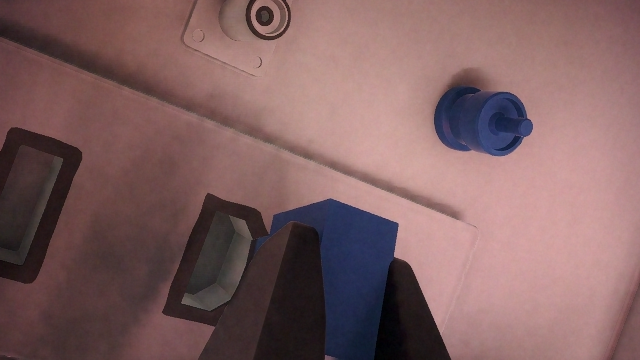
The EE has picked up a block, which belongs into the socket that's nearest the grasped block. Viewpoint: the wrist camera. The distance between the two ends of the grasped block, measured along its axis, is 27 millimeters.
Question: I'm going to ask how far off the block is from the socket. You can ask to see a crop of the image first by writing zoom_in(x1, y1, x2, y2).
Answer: zoom_in(160, 120, 400, 360)
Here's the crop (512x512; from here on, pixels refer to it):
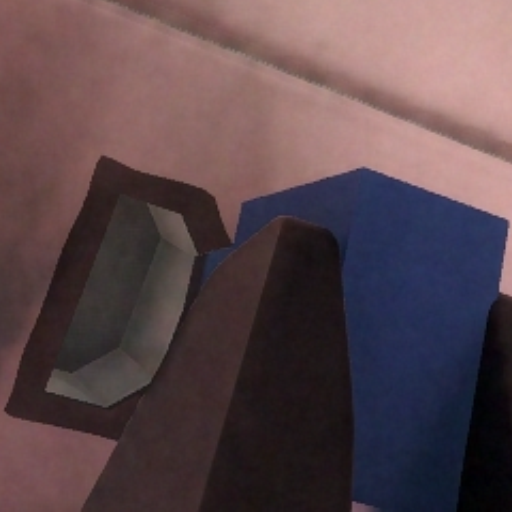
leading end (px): (217, 371)
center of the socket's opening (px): (132, 308)
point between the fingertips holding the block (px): (346, 279)
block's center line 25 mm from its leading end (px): (394, 348)
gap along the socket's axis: 19 mm
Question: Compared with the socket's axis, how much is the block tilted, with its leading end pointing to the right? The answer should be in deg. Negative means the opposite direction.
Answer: -7.4
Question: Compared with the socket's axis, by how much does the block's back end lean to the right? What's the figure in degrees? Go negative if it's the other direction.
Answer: 7.4
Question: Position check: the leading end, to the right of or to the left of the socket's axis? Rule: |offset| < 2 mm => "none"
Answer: none
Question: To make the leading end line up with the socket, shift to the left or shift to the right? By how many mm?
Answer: left, 1 mm
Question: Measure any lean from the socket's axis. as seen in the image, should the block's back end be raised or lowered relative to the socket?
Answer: it should be lowered.
